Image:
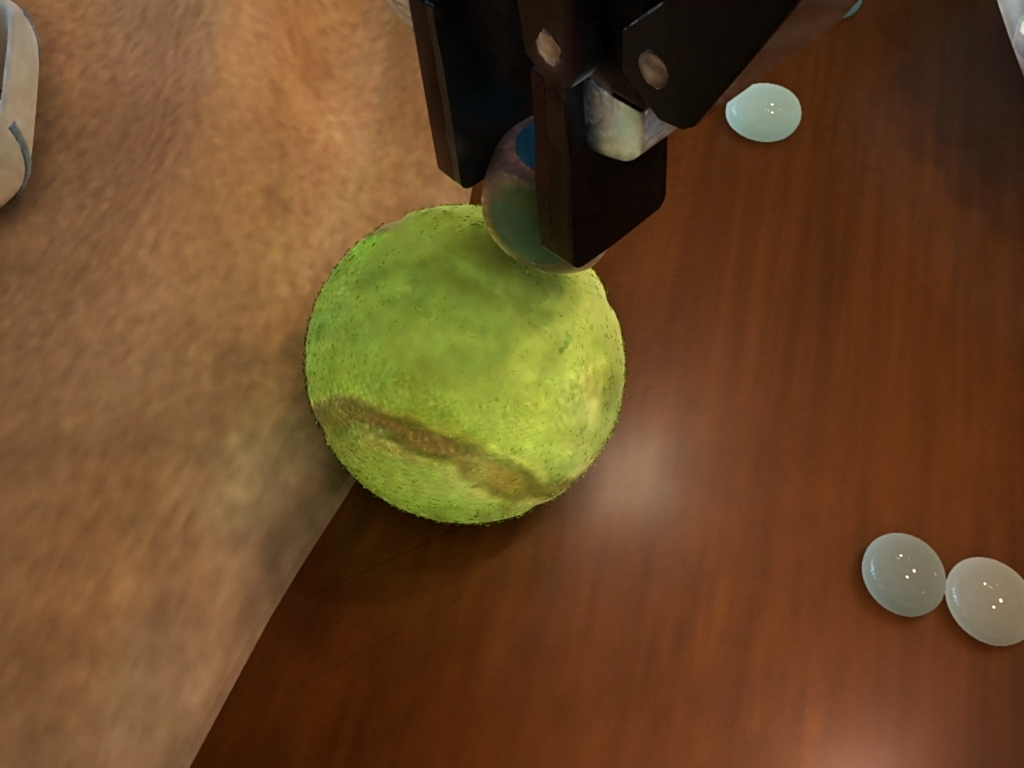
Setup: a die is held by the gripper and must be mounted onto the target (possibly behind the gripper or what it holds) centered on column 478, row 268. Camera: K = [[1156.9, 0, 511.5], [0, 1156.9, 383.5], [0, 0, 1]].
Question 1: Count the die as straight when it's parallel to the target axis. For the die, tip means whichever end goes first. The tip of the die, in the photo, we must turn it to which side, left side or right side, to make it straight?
left
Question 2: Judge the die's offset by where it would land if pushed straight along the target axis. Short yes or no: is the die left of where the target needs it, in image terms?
No
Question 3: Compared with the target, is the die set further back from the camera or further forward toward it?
Further back
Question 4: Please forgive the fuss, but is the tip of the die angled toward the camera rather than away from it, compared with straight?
Yes
